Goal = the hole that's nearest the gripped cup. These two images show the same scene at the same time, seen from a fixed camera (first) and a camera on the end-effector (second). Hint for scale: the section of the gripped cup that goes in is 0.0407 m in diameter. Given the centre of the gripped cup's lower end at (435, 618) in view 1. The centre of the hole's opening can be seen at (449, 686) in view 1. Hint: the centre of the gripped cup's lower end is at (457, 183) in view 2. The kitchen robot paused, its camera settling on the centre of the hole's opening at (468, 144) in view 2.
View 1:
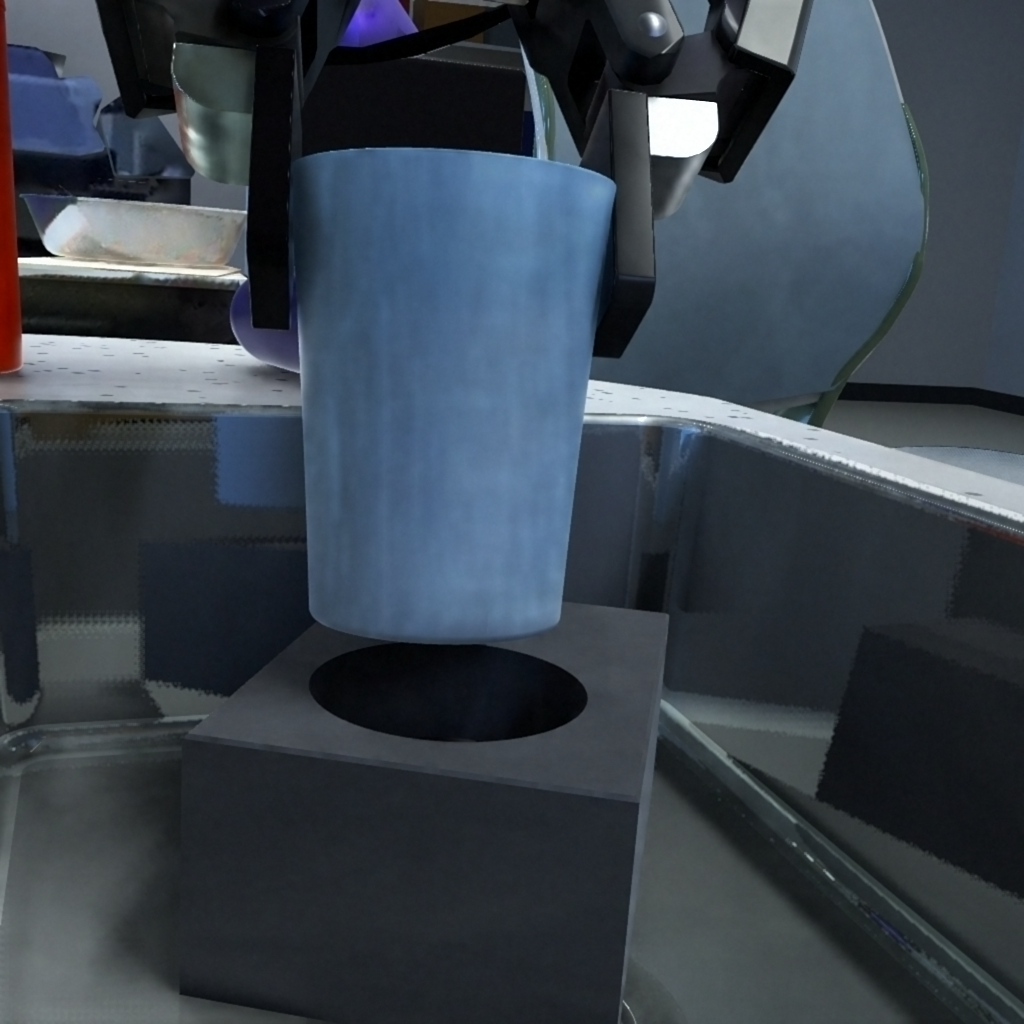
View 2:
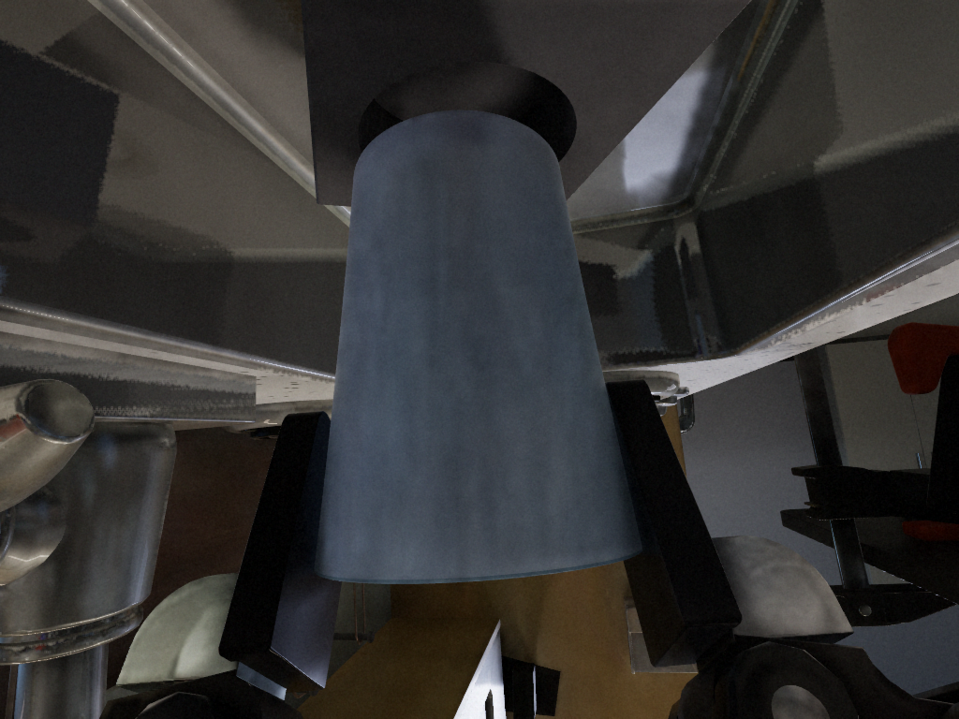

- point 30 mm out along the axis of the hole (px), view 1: (460, 497)
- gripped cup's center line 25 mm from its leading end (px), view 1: (442, 457)
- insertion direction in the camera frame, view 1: [-0.07, 0.97, 0.21]
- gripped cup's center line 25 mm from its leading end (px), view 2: (465, 304)
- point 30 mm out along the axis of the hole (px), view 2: (478, 286)
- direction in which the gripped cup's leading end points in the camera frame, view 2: [-0.06, -0.96, 0.27]
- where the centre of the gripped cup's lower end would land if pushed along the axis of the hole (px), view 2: (454, 136)
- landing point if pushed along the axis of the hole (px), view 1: (431, 679)
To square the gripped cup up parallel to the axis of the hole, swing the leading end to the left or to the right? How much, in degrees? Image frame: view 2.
0.3° left
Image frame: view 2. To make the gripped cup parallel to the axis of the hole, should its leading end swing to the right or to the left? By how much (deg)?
0.3° left
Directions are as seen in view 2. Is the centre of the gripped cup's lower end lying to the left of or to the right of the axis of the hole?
left
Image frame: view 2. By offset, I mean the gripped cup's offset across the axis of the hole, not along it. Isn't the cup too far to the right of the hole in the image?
No
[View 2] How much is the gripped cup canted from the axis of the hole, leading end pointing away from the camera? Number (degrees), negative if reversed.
6.0
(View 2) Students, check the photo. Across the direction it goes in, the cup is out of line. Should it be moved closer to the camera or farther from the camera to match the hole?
Farther
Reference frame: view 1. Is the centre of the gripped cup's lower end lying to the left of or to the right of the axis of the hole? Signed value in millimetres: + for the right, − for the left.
-2.8
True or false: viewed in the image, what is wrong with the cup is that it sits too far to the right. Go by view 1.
False
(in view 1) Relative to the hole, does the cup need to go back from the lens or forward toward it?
Forward toward the lens, 2.7 mm.
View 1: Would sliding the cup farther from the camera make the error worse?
Yes
